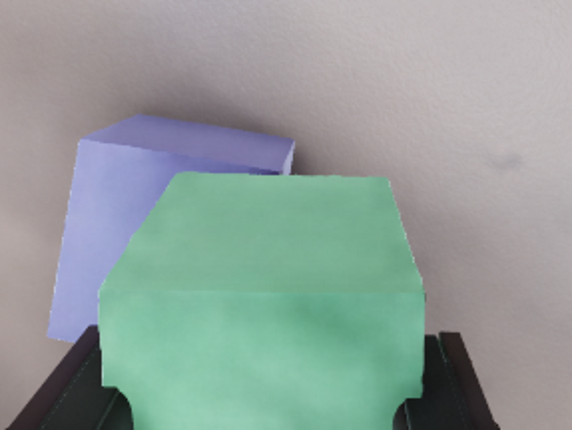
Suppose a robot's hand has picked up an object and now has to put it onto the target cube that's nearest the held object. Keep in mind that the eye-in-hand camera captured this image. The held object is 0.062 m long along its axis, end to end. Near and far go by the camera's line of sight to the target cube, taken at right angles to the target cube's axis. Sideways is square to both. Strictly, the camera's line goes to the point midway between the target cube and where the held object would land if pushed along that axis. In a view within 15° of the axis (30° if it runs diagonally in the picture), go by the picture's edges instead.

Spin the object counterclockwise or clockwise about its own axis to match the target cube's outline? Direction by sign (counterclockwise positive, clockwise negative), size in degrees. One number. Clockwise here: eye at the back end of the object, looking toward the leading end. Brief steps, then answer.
Across its leading end, its midline runs from (178, 272) to (385, 275)
Matched to the target cube, that would run from (178, 257) to (384, 289)
So it's rolled about 9° counterclockwise
Answer: -9

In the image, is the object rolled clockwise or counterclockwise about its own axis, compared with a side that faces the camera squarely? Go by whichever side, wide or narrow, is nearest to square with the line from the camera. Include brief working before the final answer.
Across its leading end, its midline runs from (178, 272) to (385, 275)
Square to the camera, that would run from (178, 262) to (385, 285)
So it's rolled about 6° counterclockwise
Answer: counterclockwise

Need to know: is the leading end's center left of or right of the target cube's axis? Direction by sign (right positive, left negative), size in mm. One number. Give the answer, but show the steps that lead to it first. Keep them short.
Leading end at (282, 273), target cube at (162, 256)
Gap along the axis ≈ 6.7 mm
Pushed straight on, it lands at (283, 265)
Its miss has a component of 113.0 px right
Scale that way ≈ 3.51 px/mm
Offset = 113.0 / 3.51 = 32.2 mm
Answer: 32.2

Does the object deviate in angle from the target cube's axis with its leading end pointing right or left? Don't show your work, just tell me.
left

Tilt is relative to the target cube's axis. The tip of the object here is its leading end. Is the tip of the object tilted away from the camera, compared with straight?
No

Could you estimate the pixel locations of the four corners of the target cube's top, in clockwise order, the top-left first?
(77, 135), (282, 171), (247, 376), (44, 339)

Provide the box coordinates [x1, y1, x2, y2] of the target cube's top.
[44, 135, 282, 376]

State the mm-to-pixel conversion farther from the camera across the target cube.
3.5

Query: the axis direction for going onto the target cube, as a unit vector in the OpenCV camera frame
[0.02, -0.03, 1.00]

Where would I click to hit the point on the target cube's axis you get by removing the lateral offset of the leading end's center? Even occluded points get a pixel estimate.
(156, 264)
